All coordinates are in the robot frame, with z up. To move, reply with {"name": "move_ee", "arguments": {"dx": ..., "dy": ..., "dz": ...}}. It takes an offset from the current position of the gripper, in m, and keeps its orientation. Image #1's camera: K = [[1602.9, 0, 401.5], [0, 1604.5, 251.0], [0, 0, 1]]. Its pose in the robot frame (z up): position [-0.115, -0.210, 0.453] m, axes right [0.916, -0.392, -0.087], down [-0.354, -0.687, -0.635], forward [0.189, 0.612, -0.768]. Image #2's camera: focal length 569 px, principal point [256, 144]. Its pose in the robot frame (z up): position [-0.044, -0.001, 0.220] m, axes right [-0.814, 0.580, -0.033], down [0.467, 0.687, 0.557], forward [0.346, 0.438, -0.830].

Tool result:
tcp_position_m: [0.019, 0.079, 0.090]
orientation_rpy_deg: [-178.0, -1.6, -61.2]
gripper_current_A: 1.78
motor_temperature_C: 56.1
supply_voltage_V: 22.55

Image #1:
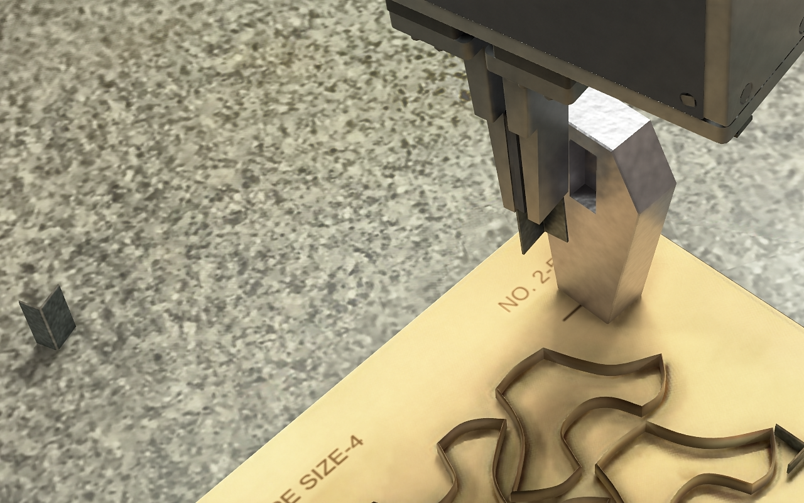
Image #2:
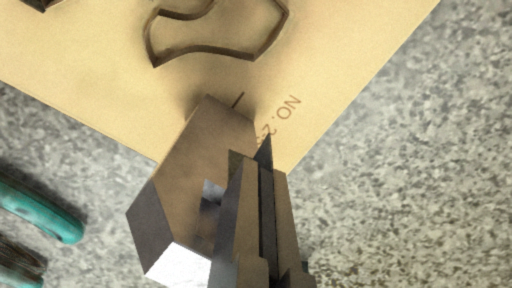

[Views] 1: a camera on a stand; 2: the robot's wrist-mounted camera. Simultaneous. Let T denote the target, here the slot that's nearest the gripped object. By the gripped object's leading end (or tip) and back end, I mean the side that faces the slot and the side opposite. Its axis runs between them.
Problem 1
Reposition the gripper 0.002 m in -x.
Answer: {"name": "move_ee", "arguments": {"dx": -0.002, "dy": 0.000, "dz": 0.000}}
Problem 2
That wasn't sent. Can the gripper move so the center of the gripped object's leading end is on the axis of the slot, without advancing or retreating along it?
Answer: {"name": "move_ee", "arguments": {"dx": 0.001, "dy": -0.002, "dz": 0.007}}
